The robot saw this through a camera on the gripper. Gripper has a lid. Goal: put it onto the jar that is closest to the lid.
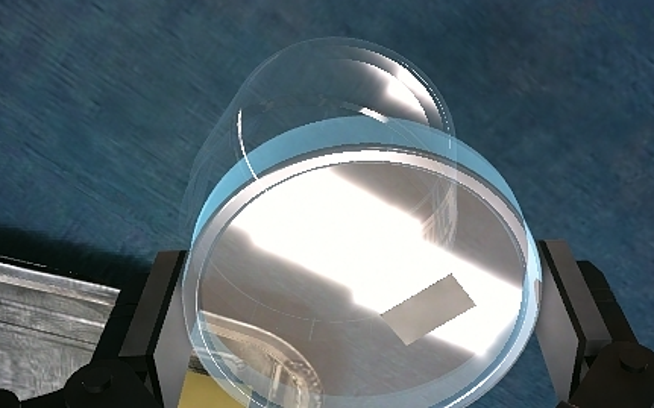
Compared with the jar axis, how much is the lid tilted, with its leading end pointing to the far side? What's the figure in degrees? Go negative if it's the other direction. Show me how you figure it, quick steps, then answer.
If it were straight, the lid would be seen about 39° from end-on
It's seen about 35° from end-on
Its rear end leans 39 - 35 = 4° to the near side, so its leading end points to the far side
Final answer: 4
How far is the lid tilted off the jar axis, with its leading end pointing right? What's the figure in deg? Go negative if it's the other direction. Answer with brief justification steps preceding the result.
Leading end at (361, 271)
10 mm back along its center line: (364, 295)
If it were straight, that would be at (357, 297)
The difference has a component of 5.9 px right
At about 4.23 px/mm, that's 5.9 / 4.23 = 1.4 mm
Its rear end leans asin(1.4 / 10) = 8° that way, so its leading end points left
Final answer: -8
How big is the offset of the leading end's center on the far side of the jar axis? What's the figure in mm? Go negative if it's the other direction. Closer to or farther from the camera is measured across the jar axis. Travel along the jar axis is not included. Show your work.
Leading end at (361, 271), jar at (314, 245)
Gap along the axis ≈ 25.7 mm
Pushed straight on, it lands at (371, 214)
Its miss has a component of 42.7 px to the near side
Scale that way ≈ 2.86 px/mm
Offset = 42.7 / 2.86 = 14.9 mm
Final answer: -14.9
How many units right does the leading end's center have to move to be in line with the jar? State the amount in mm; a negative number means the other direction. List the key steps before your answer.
Leading end at (361, 271), jar at (314, 245)
Gap along the axis ≈ 25.7 mm
Pushed straight on, it lands at (371, 214)
Its miss has a component of 48.8 px right
Scale that way ≈ 3.51 px/mm
Offset = 48.8 / 3.51 = 13.9 mm
Final answer: -13.9
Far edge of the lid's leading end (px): (333, 395)
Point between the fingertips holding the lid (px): (363, 263)
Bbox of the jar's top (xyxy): [186, 128, 444, 341]
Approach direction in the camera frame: [0.08, -0.49, 0.87]
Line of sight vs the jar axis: 37 degrees
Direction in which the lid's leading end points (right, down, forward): [-0.07, -0.45, 0.89]
